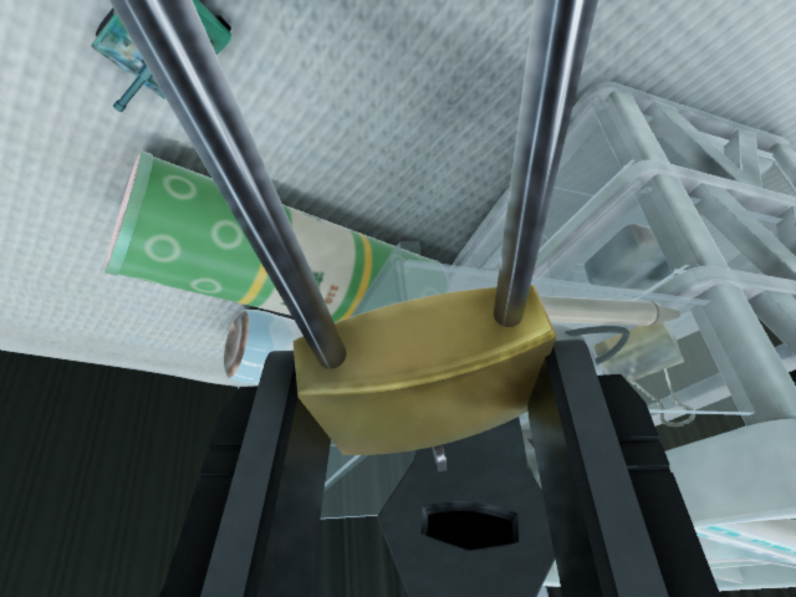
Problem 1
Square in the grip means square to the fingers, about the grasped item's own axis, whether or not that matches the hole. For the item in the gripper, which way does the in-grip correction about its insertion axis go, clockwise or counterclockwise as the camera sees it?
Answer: clockwise
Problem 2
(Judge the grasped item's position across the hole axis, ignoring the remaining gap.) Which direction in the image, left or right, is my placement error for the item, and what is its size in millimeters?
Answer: Left, 7 mm
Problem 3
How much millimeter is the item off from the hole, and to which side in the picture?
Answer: 7 mm to the left
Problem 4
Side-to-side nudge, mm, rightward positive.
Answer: 7 mm
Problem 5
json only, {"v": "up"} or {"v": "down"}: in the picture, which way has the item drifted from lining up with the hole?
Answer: {"v": "up"}
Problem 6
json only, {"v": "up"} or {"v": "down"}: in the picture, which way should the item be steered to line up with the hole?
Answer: {"v": "down"}
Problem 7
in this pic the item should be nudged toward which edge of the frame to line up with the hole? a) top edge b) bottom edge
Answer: b
